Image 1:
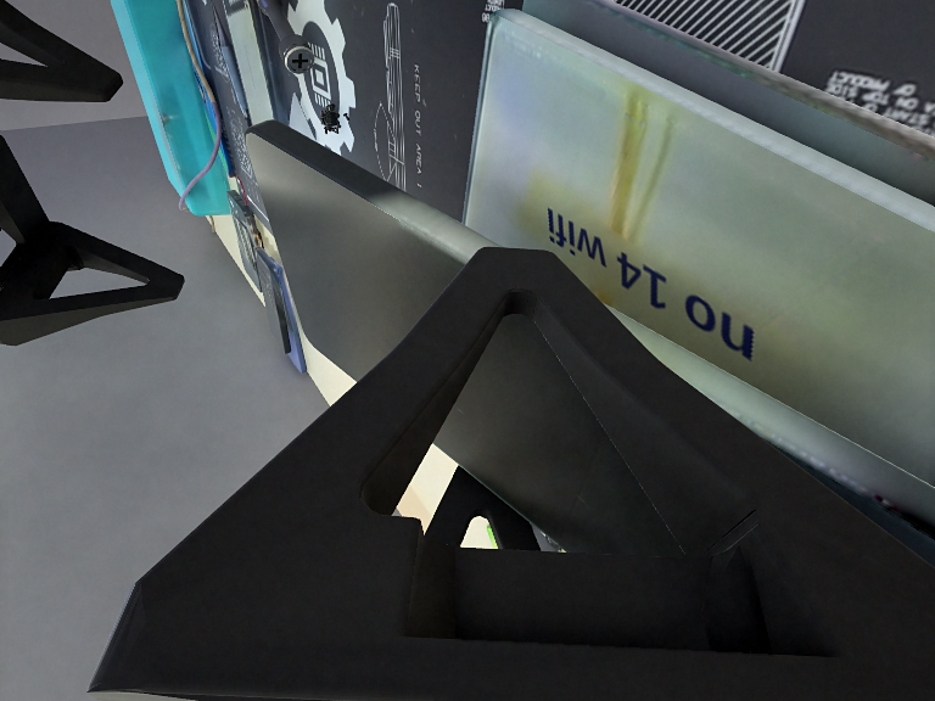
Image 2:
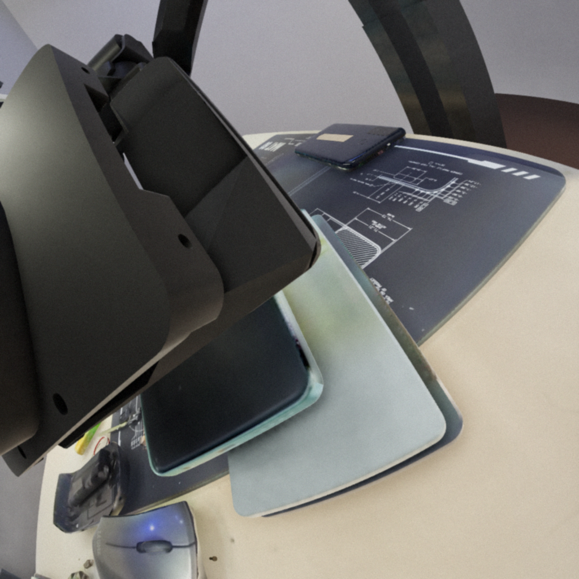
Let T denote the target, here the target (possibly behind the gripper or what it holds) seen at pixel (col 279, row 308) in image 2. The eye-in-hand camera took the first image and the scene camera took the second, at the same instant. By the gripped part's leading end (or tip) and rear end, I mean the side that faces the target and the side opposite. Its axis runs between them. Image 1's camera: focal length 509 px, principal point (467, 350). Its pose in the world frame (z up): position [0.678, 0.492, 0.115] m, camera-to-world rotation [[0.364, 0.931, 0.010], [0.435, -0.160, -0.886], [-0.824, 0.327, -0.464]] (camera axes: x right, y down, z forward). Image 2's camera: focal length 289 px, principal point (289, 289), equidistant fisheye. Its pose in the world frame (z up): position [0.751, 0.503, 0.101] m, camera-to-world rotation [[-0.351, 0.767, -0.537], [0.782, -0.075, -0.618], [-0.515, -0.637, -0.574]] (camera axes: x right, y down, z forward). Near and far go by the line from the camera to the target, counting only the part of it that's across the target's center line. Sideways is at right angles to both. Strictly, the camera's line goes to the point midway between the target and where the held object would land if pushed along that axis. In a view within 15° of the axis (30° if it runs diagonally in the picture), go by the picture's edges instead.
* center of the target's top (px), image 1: (683, 308)
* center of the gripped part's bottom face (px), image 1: (506, 382)
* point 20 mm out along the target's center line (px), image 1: (620, 336)
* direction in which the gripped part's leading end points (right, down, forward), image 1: [0.65, -0.55, 0.52]
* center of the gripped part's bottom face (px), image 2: (194, 280)
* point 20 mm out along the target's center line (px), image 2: (254, 280)
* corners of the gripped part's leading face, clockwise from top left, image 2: (148, 235), (225, 161), (336, 402), (168, 477)
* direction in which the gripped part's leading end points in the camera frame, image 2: [0.52, 0.41, 0.75]
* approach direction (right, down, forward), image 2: [0.51, 0.64, 0.57]
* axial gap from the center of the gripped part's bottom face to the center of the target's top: 2.82 cm
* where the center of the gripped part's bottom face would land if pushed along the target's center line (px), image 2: (229, 314)
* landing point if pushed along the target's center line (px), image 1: (586, 346)
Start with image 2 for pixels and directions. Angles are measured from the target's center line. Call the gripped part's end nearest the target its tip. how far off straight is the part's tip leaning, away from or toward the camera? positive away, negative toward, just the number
+13°
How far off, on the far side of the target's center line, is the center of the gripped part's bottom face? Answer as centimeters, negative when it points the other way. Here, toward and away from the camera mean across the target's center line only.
2.80
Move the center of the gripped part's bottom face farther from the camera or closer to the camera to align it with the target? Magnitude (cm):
closer, 2.80 cm
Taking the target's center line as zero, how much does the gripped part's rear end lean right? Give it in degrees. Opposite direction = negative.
-11
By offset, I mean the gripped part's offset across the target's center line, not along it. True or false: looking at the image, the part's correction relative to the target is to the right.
True
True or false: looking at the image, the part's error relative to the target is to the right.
False
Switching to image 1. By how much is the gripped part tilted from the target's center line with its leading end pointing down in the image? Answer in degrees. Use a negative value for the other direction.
-16
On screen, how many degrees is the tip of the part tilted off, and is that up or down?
16°, up
